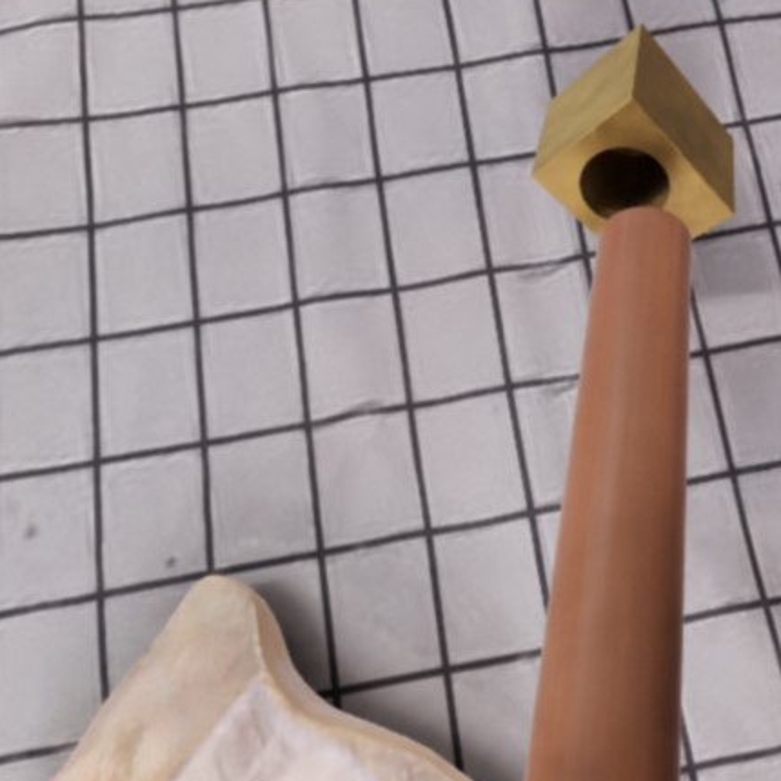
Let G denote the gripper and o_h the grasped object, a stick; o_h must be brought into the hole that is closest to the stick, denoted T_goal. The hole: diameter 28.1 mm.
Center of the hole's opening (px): [624, 187]
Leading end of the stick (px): [644, 243]
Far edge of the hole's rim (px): [621, 223]
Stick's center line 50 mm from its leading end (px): [633, 390]
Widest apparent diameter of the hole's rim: 91 px
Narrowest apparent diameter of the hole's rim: 76 px
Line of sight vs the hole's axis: 38°
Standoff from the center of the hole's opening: 32.2 mm
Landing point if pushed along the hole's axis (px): [651, 170]
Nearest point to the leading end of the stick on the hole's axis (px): [615, 260]

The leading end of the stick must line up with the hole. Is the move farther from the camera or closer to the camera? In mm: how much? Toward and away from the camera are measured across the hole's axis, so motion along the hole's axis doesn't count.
Farther, 7.4 mm

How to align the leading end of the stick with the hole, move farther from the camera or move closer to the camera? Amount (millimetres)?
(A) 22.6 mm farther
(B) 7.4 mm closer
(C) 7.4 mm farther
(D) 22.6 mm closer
C

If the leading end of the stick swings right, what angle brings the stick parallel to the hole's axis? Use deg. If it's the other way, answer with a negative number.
0

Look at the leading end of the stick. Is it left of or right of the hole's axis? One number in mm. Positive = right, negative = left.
7.5

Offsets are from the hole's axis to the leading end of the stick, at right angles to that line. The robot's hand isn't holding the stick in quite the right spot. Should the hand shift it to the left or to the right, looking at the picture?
It should shift it to the left.

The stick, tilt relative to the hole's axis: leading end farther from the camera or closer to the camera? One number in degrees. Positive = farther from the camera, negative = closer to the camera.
0
